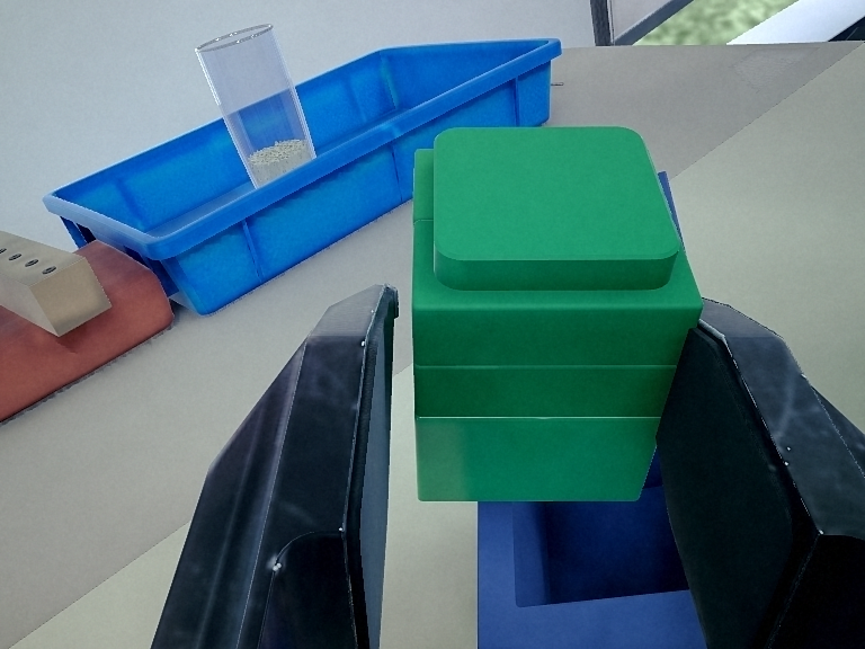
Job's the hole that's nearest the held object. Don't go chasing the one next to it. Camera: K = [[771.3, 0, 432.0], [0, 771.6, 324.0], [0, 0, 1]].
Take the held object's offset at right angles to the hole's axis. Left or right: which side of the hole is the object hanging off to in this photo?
left
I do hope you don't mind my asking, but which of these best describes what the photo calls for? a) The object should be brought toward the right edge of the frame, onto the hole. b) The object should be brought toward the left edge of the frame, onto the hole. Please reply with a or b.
a
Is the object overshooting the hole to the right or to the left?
left
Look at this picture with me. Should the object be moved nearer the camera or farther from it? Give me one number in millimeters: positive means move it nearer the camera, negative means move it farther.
+2.1 mm
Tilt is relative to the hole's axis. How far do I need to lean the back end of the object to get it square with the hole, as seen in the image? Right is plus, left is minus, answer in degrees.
-22°
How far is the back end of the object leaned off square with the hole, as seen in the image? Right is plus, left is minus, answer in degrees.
22°
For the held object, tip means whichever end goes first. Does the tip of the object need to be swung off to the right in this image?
Yes.
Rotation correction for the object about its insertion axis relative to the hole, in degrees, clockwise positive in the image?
+3
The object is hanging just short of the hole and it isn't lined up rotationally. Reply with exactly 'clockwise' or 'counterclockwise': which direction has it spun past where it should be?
counterclockwise
